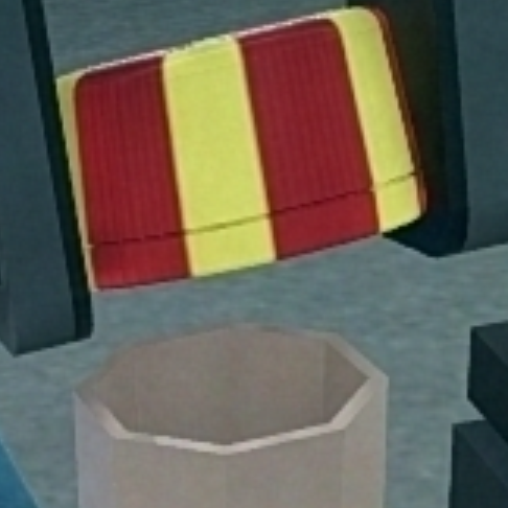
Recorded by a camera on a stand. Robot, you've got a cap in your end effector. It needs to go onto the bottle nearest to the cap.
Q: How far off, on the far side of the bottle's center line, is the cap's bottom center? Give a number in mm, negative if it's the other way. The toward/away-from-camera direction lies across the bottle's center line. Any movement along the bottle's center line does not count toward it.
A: 10.7

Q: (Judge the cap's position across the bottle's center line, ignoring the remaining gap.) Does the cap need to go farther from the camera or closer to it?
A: Closer to the camera, by 10.7 mm.

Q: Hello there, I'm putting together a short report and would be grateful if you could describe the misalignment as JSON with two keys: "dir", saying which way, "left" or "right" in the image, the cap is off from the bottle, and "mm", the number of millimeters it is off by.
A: {"dir": "right", "mm": 1.1}

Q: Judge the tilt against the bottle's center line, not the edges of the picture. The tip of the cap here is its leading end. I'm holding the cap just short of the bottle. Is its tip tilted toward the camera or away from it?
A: Toward the camera.

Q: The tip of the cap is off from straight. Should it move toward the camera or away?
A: away

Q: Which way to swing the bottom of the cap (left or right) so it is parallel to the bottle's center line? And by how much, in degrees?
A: Left, 8 deg

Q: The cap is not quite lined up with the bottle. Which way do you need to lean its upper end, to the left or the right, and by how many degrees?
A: To the right, 8°

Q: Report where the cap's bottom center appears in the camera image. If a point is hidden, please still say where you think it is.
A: (239, 249)

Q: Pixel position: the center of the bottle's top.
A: (227, 383)

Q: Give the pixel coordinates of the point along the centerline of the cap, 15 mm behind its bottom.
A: (212, 77)

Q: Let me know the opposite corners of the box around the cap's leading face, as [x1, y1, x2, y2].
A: [61, 207, 427, 291]

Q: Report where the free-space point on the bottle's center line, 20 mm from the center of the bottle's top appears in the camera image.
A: (225, 161)

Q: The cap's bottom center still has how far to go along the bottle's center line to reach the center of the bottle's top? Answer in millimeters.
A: 7.9 mm

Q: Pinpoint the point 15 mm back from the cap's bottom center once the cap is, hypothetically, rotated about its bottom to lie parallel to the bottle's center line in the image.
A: (238, 82)

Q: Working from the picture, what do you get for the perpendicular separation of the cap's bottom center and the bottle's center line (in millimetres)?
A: 10.8 mm
